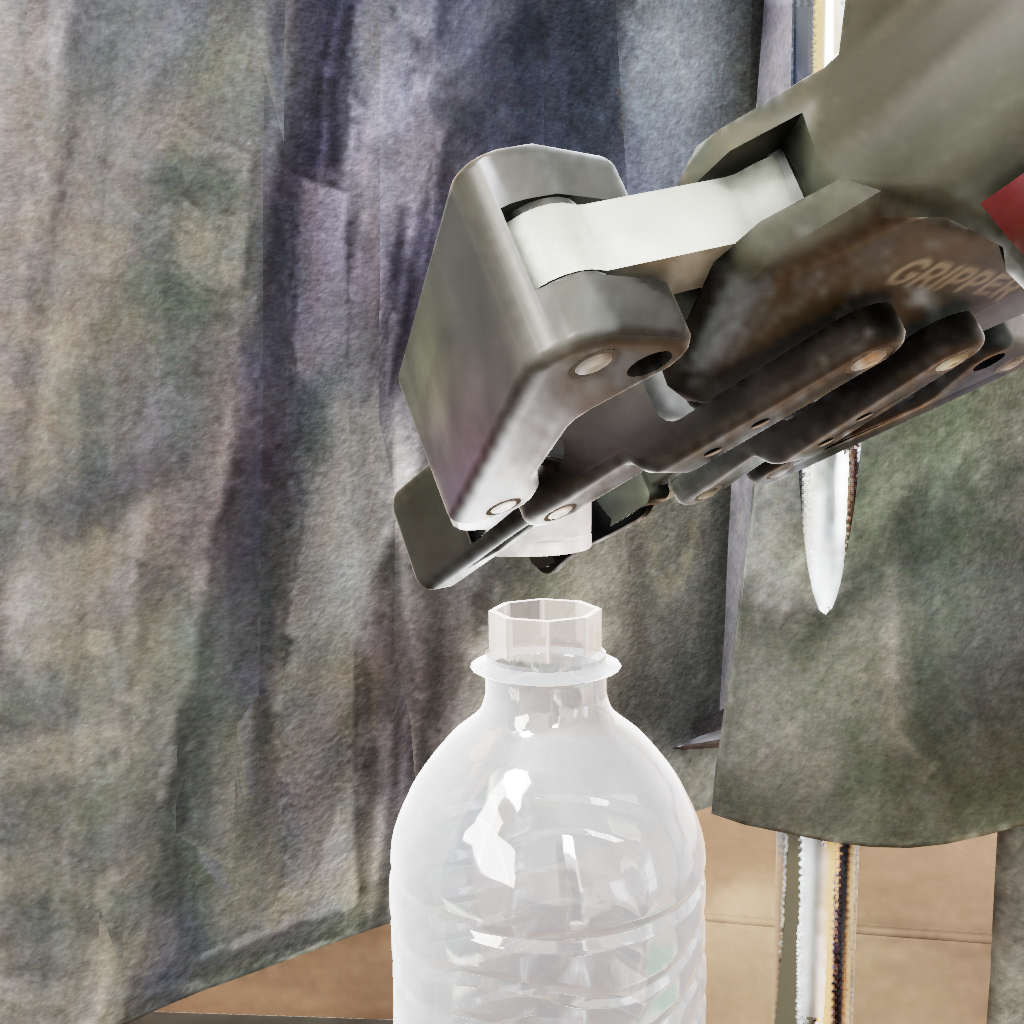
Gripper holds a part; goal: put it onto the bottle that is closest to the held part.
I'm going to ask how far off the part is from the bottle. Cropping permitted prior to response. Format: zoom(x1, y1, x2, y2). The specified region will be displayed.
zoom(380, 490, 640, 750)
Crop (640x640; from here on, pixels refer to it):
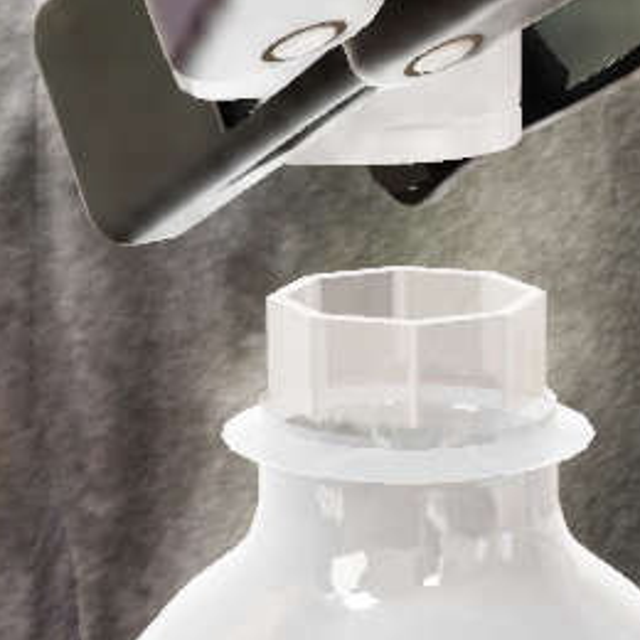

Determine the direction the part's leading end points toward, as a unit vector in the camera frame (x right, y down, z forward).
[0.01, 0.99, 0.11]

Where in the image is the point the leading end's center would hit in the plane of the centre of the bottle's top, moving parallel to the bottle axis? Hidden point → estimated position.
(350, 294)

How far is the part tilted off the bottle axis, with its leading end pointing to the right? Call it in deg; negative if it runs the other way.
0

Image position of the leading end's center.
(349, 139)

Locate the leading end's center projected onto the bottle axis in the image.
(404, 138)

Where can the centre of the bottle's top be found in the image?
(405, 293)
